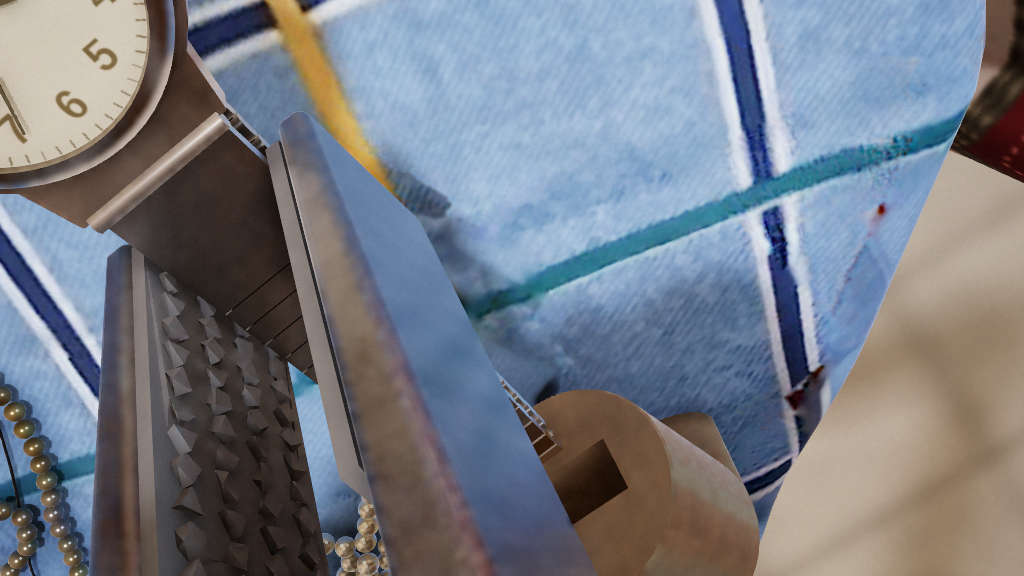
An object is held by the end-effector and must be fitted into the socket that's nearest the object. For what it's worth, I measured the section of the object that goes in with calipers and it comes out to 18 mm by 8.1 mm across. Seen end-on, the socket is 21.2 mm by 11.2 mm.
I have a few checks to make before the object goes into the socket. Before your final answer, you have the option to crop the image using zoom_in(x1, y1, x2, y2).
zoom_in(420, 296, 700, 576)
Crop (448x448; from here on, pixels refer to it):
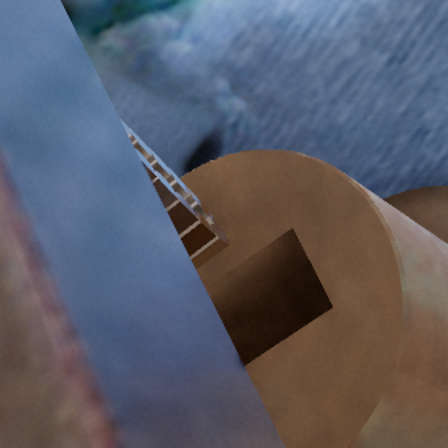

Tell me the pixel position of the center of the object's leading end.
(160, 286)

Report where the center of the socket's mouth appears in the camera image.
(241, 314)

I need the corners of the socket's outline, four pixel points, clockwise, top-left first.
(156, 321), (292, 227), (333, 307), (190, 402)

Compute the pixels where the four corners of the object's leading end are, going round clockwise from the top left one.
(88, 321), (219, 222), (234, 250), (100, 351)

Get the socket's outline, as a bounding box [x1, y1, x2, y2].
[156, 227, 333, 402]

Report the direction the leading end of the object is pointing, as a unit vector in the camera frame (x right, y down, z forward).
[0.54, 0.61, 0.58]

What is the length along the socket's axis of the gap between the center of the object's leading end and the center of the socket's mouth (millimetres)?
21 mm

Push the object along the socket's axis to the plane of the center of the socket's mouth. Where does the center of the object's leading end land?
(253, 326)

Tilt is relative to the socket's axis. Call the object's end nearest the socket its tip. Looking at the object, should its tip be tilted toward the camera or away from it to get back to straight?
away

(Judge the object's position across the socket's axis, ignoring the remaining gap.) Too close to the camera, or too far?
Too close.

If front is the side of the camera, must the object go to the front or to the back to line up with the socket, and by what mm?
To the back, 2 mm.

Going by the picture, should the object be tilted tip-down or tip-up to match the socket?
tip-up

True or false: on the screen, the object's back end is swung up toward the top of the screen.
True

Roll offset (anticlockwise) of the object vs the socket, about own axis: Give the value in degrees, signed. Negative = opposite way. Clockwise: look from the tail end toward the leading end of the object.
7

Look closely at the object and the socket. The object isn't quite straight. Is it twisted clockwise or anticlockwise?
anticlockwise

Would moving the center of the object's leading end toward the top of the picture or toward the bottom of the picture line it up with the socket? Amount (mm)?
Up, 1 mm

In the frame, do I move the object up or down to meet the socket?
up

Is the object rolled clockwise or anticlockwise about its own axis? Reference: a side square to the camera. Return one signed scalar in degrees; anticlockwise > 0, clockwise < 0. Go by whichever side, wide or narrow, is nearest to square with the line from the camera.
-17

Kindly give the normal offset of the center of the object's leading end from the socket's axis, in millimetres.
2 mm
